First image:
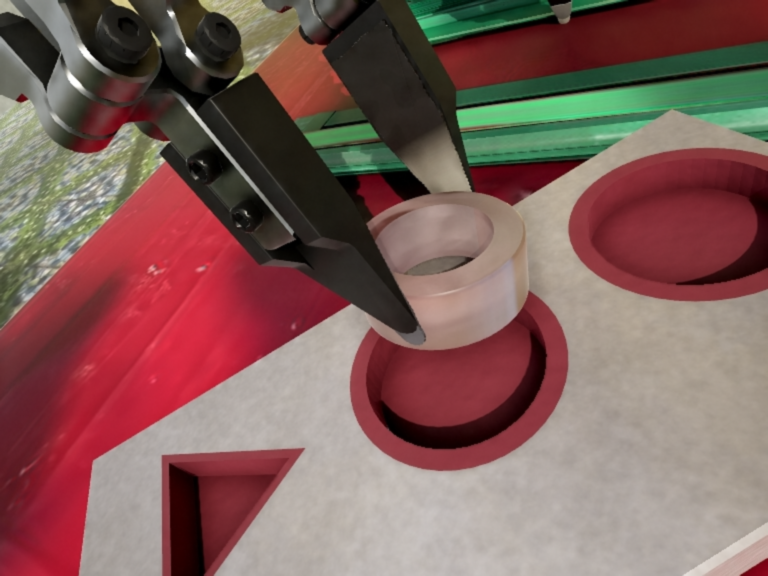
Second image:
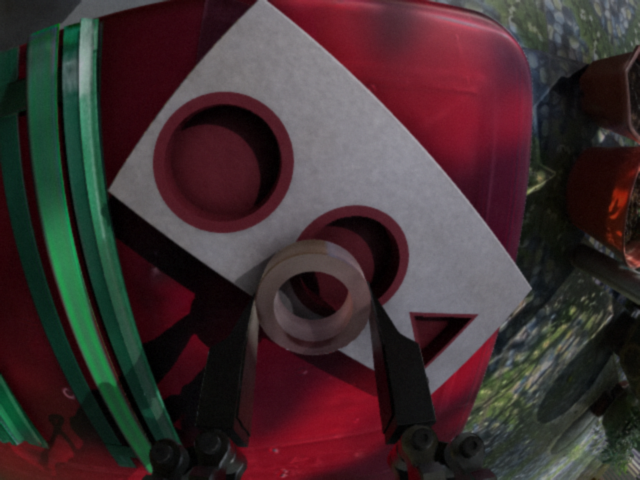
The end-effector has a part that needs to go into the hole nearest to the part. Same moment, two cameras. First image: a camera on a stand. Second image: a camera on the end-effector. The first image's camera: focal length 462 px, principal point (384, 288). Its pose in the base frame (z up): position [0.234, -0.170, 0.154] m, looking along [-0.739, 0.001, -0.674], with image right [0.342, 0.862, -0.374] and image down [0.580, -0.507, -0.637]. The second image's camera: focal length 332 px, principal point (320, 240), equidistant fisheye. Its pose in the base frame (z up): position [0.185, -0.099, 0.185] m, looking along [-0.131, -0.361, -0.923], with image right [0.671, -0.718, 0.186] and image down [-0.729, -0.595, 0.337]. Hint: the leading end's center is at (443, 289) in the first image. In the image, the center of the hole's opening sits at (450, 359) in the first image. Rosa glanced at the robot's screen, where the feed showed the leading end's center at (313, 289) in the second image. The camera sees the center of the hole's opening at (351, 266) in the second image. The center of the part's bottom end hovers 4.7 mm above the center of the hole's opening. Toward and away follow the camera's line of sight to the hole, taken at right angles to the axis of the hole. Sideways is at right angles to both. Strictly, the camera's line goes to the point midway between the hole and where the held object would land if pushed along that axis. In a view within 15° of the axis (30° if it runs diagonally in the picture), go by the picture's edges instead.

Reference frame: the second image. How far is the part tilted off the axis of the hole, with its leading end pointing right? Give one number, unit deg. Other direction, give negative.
6.9
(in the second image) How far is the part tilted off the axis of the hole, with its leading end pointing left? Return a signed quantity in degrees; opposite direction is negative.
-6.9
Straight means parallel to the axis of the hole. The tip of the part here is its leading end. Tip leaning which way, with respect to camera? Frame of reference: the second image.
Away from the camera.
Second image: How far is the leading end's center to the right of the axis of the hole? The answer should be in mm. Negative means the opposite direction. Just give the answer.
-18.2
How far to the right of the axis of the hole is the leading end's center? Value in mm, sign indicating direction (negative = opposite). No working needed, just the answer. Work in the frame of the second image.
-18.2
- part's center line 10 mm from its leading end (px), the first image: (437, 258)
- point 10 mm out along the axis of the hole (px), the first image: (437, 335)
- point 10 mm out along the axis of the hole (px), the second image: (358, 277)
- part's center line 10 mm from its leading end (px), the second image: (313, 300)
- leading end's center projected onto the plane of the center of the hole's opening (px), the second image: (311, 283)
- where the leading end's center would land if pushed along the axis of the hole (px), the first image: (448, 300)
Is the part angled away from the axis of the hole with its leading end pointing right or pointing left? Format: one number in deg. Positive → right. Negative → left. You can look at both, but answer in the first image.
-9.4
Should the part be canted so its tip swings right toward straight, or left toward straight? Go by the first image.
Right
